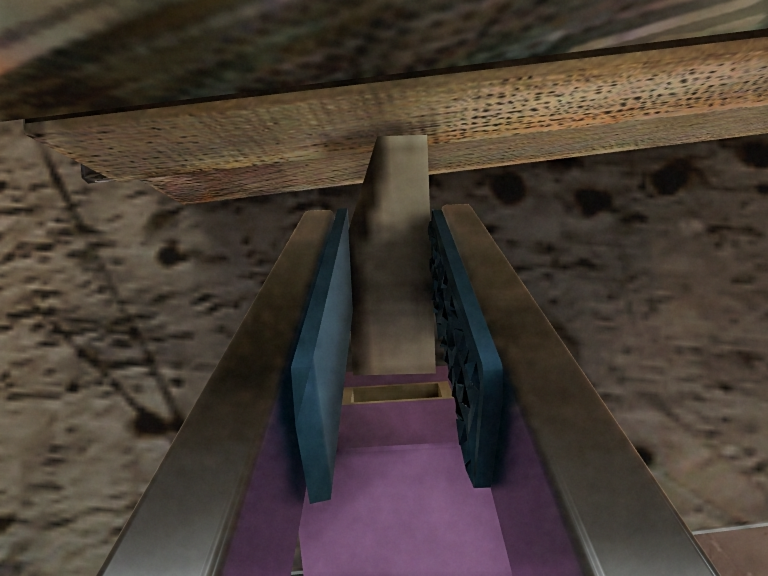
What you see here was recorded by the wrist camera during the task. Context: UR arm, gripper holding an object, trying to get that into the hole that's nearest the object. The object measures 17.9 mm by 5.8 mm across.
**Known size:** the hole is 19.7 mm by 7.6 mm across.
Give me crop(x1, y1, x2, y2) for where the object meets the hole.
crop(230, 70, 600, 440)
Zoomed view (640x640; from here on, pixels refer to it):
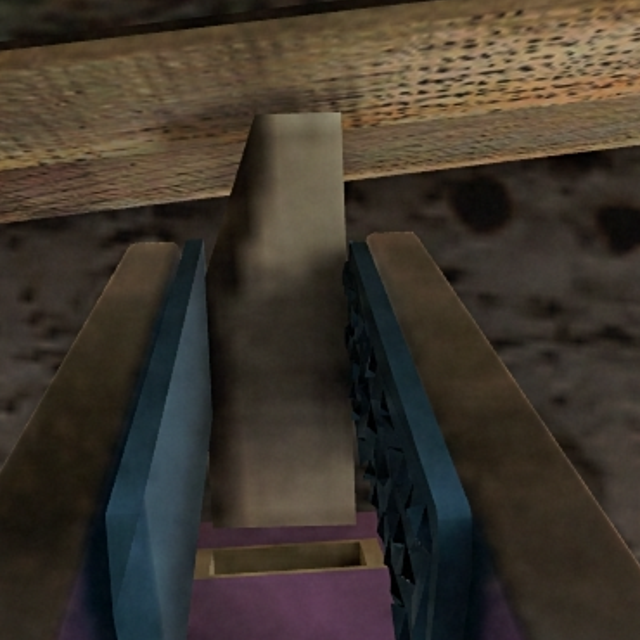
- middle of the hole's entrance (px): [286, 558]
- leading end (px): [284, 518]
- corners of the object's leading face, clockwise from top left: [216, 512], [352, 508], [355, 524], [212, 529]
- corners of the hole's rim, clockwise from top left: [212, 550], [359, 541], [367, 565], [208, 575]
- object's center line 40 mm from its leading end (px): [270, 200]
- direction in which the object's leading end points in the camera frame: [0.04, 0.98, 0.18]
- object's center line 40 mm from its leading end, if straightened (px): [263, 200]
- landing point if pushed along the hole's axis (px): [286, 555]

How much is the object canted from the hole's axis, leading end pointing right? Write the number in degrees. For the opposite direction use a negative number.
-1

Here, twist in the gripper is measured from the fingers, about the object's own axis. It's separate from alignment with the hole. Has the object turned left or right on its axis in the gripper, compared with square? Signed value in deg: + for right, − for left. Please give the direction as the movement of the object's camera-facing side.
-1

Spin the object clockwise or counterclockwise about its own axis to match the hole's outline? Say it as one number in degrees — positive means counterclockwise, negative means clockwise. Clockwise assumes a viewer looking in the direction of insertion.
1
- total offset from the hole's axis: 1 mm
